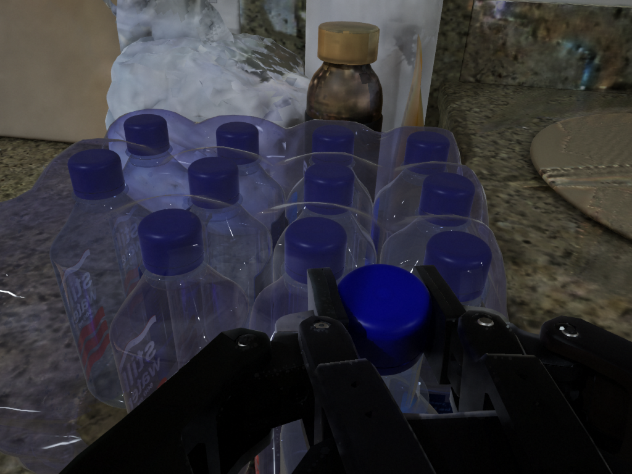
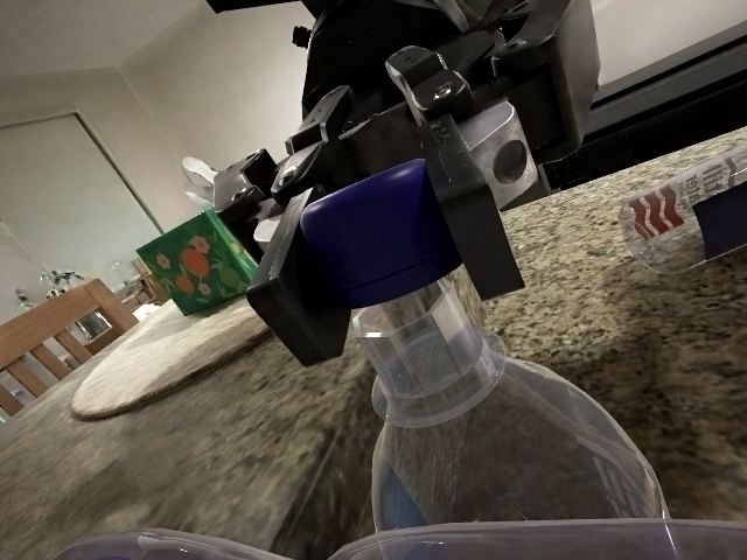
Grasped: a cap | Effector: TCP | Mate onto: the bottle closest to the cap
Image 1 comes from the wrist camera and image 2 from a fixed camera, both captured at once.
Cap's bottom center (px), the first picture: (378, 337)
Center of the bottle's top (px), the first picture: (386, 351)
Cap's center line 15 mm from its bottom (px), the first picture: (381, 305)
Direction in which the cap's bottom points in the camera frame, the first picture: [0.01, 0.76, 0.65]
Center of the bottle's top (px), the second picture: (399, 303)
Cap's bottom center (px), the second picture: (401, 277)
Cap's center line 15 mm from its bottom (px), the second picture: (373, 208)
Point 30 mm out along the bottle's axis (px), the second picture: (330, 176)
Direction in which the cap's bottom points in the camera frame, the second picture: [0.38, 0.90, 0.20]
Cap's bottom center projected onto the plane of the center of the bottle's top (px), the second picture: (413, 299)
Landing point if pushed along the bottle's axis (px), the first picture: (376, 350)
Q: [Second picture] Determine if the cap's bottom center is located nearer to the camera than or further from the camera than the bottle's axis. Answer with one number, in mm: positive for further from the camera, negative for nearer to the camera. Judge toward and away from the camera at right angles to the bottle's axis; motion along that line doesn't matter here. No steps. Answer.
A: -1.5
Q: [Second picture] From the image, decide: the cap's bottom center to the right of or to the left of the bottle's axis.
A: Right
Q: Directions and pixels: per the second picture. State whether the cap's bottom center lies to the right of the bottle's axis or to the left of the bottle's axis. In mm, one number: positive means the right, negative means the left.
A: 3.0
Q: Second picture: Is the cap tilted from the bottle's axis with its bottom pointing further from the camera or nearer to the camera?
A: Nearer
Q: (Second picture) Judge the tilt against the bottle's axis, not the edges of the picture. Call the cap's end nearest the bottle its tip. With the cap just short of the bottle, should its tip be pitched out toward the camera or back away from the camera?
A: Back away from the camera
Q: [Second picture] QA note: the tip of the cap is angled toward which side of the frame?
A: Left
